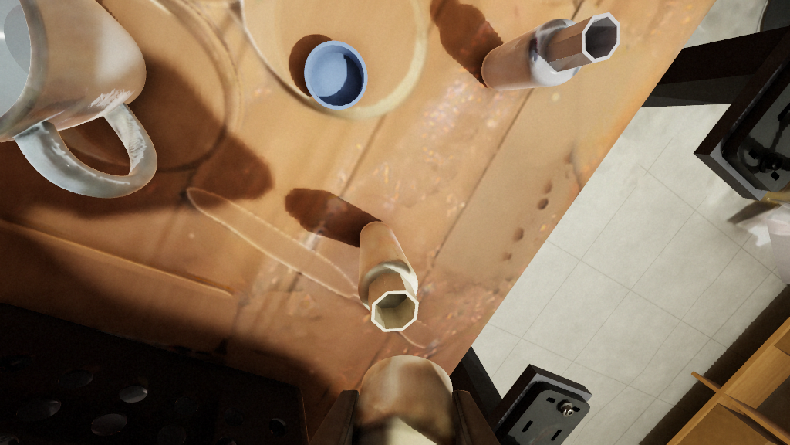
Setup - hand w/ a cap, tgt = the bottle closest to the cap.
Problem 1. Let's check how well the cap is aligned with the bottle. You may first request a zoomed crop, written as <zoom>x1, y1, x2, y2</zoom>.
<zoom>290, 205, 530, 445</zoom>
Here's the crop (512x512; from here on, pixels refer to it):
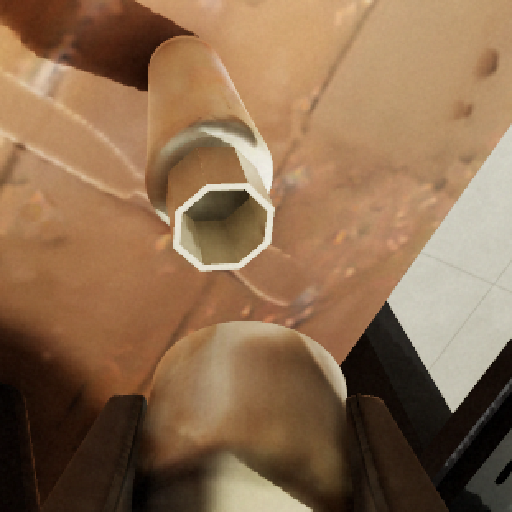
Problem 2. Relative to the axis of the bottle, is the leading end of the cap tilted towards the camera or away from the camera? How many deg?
0 degrees
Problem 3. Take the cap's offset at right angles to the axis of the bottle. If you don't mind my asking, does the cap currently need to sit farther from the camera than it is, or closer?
farther
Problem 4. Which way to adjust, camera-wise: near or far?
Far.
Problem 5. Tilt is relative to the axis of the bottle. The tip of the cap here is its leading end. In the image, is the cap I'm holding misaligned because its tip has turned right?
Yes
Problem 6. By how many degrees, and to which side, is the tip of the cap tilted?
15° to the right
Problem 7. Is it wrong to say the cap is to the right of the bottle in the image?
Yes
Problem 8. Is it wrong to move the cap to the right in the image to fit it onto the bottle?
No
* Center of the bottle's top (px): (223, 227)
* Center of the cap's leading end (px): (248, 387)
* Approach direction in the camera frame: [-0.17, -0.32, 0.93]
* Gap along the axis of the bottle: 44 mm
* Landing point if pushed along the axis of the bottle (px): (205, 214)
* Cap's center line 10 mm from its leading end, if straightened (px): (264, 450)
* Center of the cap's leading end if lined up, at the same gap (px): (273, 402)
